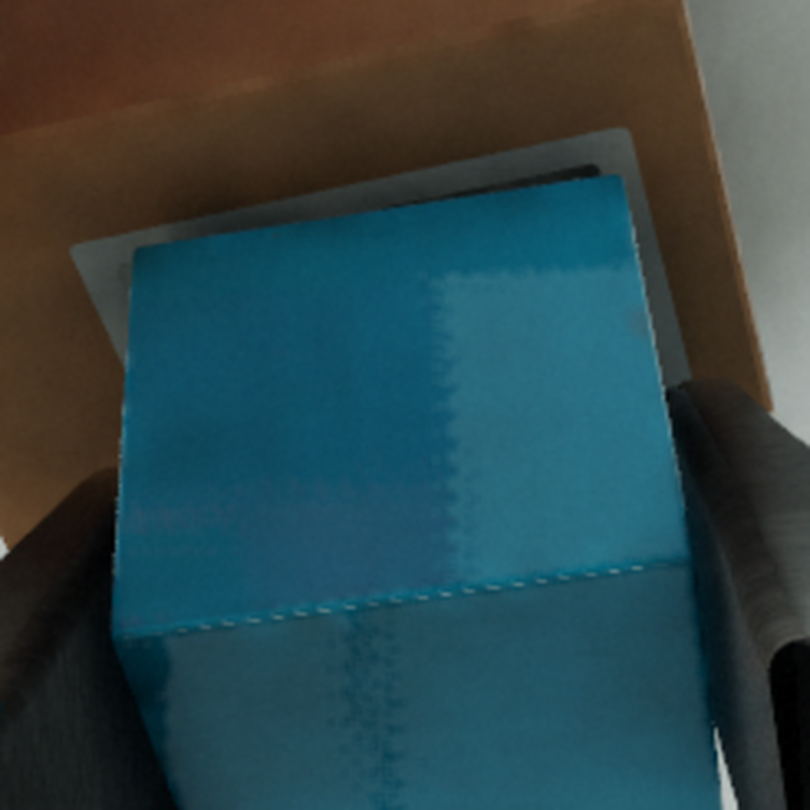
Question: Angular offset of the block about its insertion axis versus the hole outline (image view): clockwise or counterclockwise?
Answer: clockwise
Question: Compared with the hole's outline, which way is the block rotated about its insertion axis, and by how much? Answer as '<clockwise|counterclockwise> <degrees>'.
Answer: clockwise 5
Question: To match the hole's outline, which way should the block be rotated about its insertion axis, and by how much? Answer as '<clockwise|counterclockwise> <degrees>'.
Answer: counterclockwise 5
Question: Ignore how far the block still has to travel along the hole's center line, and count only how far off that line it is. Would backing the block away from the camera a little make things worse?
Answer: No
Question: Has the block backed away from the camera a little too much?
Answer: No
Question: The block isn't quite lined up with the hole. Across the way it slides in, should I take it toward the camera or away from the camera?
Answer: away
